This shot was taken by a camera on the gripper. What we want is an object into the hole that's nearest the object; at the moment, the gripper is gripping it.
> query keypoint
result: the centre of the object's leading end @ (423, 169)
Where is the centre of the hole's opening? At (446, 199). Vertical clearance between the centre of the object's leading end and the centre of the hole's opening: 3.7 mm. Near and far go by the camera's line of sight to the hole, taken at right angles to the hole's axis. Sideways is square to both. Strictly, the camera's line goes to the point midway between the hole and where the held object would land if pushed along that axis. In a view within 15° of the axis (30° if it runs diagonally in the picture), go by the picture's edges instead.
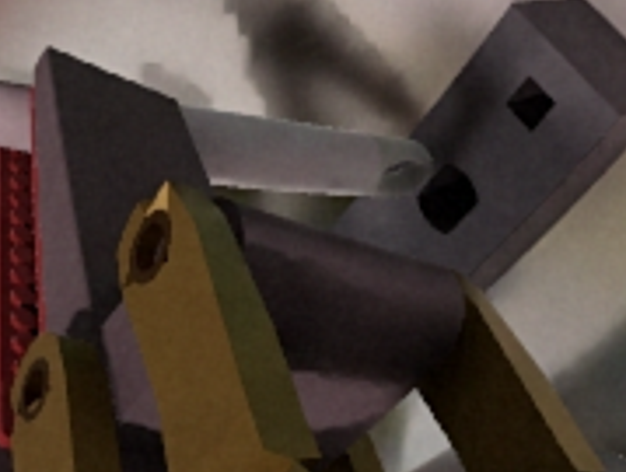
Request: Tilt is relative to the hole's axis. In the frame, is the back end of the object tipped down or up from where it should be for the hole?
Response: up
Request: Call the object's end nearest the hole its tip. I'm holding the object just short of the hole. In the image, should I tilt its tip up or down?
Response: Up
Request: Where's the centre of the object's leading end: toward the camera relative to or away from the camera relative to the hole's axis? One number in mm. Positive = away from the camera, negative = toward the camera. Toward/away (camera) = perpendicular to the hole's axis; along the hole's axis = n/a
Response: 1
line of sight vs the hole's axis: 36°
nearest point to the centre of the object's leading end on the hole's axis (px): (438, 202)
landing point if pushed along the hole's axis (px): (432, 166)
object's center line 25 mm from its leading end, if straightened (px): (355, 191)
